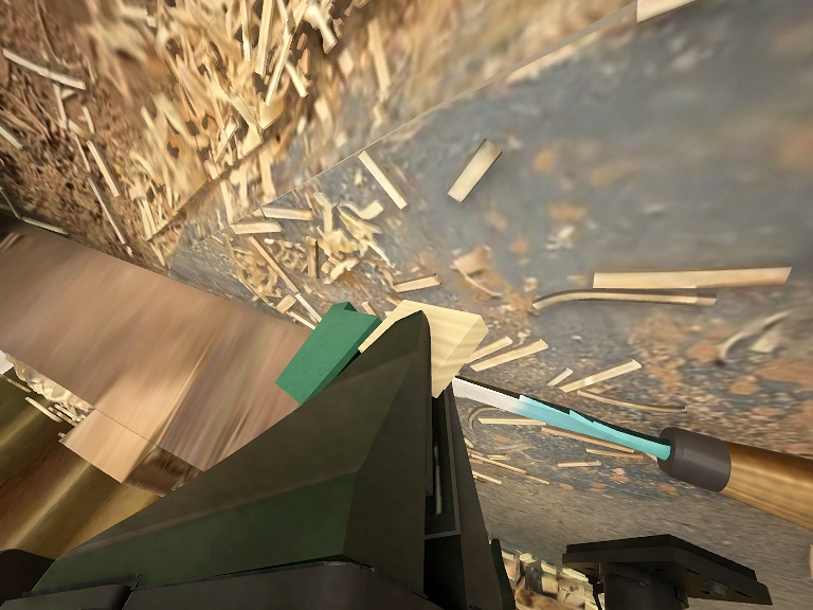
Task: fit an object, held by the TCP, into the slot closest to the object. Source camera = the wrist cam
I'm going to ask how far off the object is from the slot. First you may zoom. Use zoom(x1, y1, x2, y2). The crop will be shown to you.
zoom(330, 230, 530, 430)
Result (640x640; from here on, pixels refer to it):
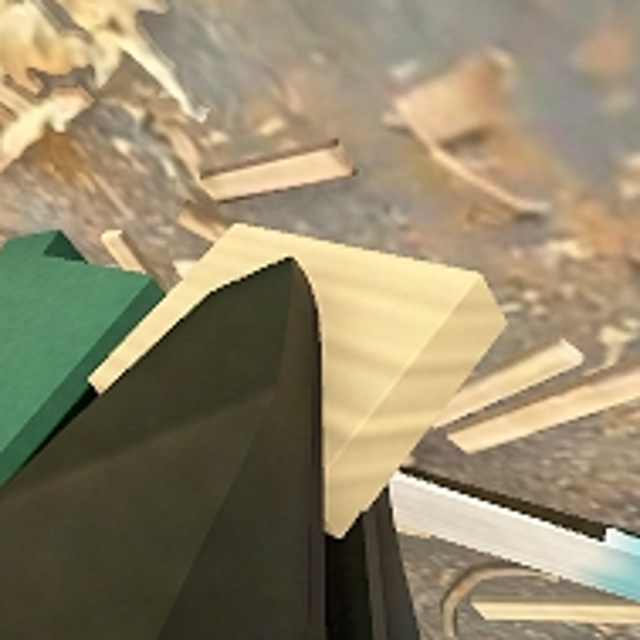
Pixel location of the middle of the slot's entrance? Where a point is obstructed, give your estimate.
(93, 418)
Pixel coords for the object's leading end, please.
(179, 317)
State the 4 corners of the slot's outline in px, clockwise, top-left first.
(139, 327), (168, 363), (44, 514), (9, 481)
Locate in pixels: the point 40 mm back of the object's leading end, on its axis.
(387, 392)
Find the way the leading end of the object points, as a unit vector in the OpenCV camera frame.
[-0.59, -0.13, 0.79]
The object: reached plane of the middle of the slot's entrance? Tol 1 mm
no
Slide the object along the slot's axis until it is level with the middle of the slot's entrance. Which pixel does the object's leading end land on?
(91, 297)
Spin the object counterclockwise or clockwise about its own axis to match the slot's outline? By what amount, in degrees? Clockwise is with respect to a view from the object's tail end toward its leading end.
0 degrees
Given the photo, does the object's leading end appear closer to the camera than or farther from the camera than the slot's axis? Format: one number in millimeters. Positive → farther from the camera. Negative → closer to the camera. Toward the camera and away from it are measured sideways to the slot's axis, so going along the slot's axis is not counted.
-7.4
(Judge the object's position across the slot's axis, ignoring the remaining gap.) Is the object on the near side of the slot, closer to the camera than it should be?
Yes
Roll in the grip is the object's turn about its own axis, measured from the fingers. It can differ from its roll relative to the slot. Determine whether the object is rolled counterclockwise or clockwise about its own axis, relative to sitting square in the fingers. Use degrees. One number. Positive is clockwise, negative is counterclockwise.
0
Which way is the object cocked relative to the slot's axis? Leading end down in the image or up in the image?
up
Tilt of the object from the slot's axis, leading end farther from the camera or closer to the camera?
farther
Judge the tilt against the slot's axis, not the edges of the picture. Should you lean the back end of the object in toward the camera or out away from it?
away
